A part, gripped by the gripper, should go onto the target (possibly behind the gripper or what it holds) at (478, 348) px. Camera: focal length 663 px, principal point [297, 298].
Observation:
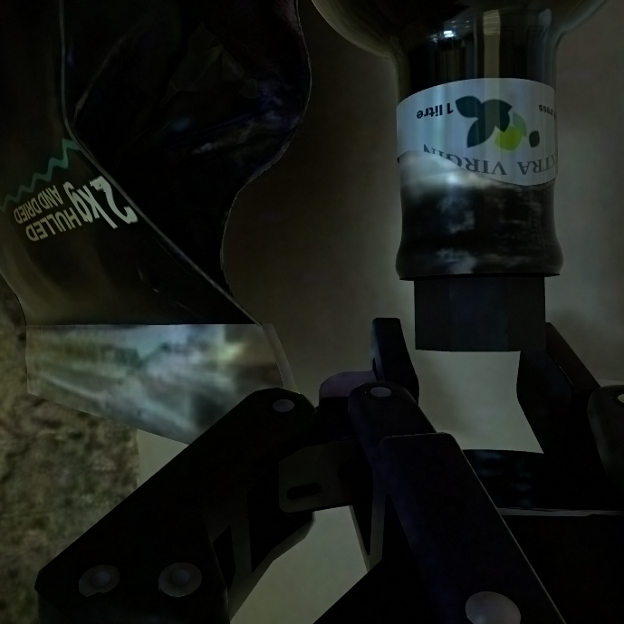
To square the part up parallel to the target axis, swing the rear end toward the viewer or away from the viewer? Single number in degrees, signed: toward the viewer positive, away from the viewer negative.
-21
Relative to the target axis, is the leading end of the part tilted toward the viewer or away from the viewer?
away
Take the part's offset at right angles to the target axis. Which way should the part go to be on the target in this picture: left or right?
left
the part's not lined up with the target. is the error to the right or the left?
to the right
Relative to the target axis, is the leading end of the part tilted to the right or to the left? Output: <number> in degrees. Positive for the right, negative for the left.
-1
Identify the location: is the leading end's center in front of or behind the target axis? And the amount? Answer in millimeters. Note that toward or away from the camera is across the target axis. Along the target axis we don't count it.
Hard to tell from this view: probably between 14.0 mm in front and 2.0 mm behind. I'd look again from closer, or from another side.
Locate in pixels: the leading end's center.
[490, 462]
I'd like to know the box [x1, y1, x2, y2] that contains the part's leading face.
[408, 449, 577, 473]
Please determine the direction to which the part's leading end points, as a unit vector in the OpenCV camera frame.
[0.06, -0.93, 0.36]
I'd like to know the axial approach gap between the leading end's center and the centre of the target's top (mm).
22.8 mm
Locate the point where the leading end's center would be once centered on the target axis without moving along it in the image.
[481, 458]
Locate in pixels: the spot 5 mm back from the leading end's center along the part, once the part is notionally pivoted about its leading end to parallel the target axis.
[490, 487]
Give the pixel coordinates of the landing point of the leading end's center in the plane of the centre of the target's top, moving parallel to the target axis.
[487, 349]
